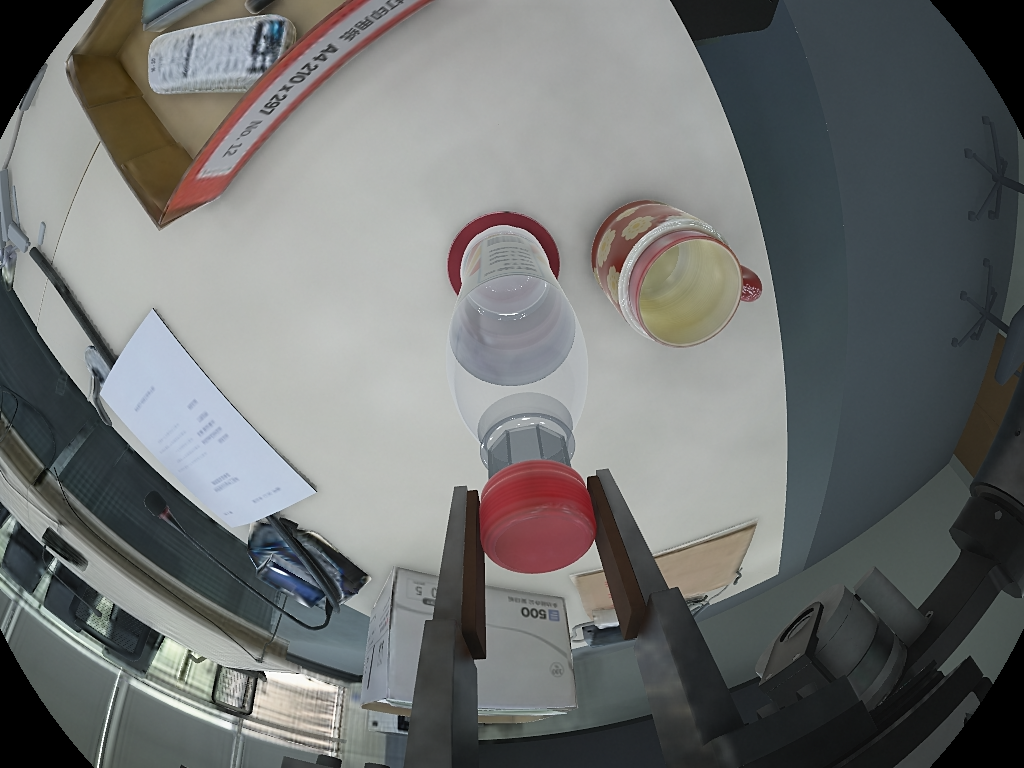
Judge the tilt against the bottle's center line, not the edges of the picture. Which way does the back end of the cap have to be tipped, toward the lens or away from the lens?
Away from the lens
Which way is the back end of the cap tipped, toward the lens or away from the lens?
Toward the lens
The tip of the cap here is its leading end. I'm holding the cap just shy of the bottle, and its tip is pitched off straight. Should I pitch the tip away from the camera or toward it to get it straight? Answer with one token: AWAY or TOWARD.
TOWARD
